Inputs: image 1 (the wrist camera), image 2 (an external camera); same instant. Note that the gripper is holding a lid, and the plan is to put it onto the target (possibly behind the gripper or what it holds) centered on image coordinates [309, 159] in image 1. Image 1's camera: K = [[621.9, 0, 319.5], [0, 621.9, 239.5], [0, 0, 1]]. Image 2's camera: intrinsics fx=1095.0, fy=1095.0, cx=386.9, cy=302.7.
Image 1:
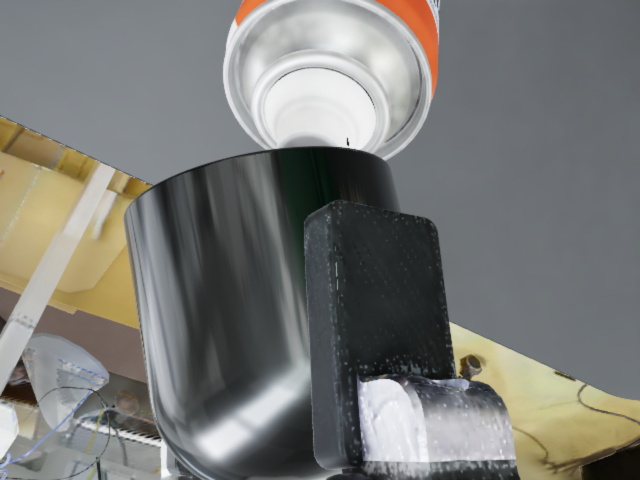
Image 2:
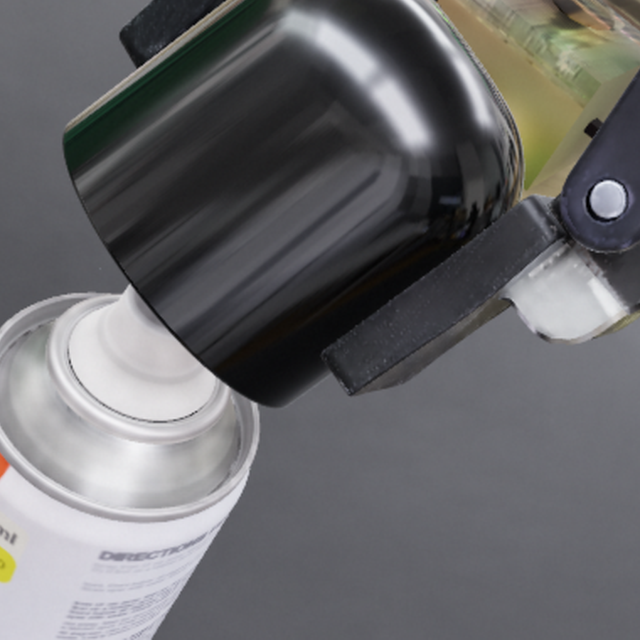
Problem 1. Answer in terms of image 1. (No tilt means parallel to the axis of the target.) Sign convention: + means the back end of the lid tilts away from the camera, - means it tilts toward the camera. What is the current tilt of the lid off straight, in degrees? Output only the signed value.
+24
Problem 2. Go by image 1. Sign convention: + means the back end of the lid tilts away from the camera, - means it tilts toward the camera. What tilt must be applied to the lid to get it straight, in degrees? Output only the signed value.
-24
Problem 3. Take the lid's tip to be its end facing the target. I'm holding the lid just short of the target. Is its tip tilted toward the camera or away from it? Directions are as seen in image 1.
Toward the camera.
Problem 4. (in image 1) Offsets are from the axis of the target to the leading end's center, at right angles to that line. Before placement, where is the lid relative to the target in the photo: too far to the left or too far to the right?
It's too far to the left.
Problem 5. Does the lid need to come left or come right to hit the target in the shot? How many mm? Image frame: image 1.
Right, 7.3 mm
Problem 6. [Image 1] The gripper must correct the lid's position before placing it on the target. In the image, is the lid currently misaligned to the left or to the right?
To the left
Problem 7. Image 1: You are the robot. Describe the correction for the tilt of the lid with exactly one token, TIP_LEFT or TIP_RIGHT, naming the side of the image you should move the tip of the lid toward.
TIP_RIGHT
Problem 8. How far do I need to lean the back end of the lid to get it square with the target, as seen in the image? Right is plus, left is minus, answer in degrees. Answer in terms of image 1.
-25°
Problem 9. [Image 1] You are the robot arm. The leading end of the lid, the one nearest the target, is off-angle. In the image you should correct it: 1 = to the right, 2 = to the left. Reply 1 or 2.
1
